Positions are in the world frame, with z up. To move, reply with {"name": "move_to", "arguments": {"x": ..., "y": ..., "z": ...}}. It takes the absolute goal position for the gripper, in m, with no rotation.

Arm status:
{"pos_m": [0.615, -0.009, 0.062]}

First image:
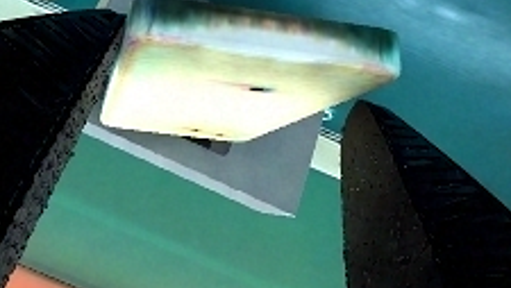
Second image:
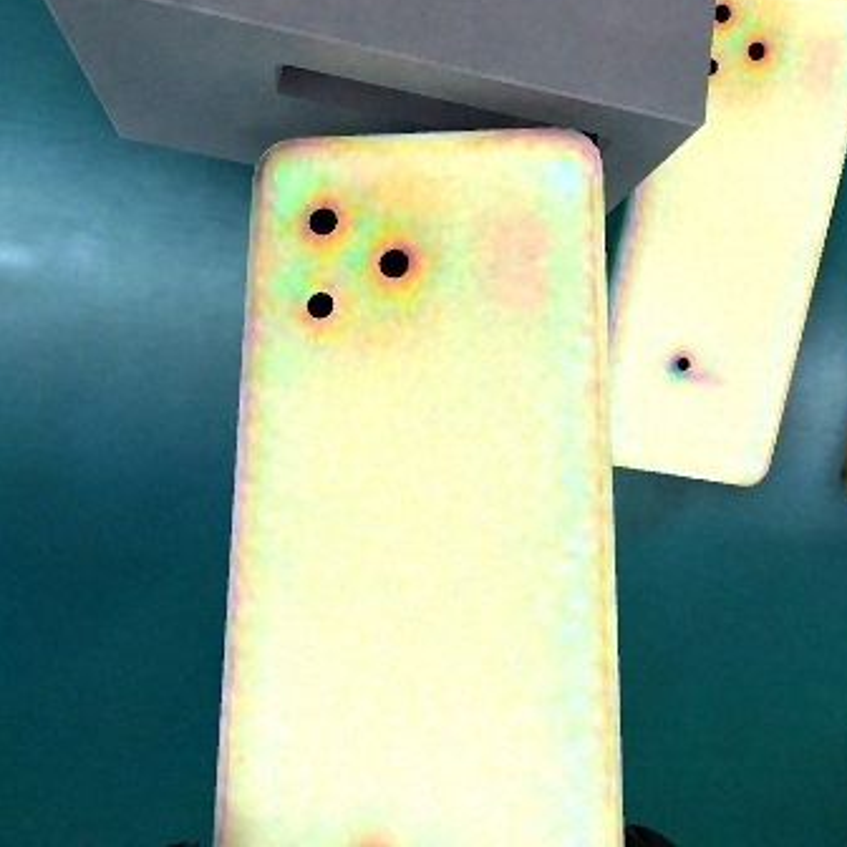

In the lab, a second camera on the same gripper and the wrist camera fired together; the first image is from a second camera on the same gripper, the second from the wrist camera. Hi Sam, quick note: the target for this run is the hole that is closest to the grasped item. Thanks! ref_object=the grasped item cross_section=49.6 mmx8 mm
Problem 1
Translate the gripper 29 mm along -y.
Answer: {"name": "move_to", "arguments": {"x": 0.615, "y": -0.038, "z": 0.062}}
